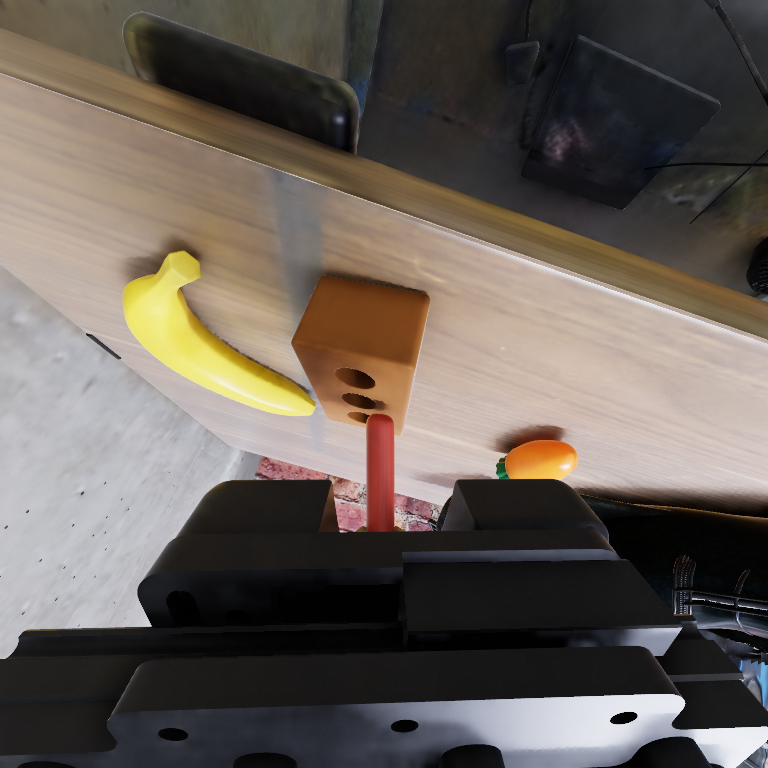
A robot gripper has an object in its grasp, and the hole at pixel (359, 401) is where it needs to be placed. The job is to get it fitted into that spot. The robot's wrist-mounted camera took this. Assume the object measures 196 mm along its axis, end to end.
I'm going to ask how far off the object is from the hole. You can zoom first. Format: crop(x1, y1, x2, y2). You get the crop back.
crop(270, 370, 480, 580)
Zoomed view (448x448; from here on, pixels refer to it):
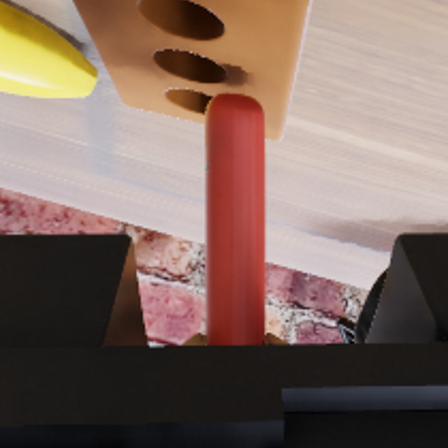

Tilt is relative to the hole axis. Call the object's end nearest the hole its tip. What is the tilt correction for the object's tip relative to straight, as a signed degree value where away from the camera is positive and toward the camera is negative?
+4°

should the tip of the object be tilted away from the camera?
yes

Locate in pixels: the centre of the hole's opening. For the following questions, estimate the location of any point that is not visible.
x=189, y=67

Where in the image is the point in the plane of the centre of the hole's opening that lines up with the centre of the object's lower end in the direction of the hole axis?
x=239, y=76

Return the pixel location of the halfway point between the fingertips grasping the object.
x=230, y=349

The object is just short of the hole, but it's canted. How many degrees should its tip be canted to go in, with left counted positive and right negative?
-10°

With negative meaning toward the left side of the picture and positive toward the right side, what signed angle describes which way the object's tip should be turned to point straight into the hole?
+10°

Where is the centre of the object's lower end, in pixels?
x=234, y=95

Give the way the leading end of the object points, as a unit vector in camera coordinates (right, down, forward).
[0.07, -0.94, 0.35]

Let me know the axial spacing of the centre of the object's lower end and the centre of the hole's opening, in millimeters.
5.2

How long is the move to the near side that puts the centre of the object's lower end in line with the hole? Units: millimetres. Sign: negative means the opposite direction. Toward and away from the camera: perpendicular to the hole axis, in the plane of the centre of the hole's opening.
-3.0

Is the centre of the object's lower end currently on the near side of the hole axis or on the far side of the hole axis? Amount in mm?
3.0 mm to the near side

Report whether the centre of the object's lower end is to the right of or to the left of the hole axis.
Right
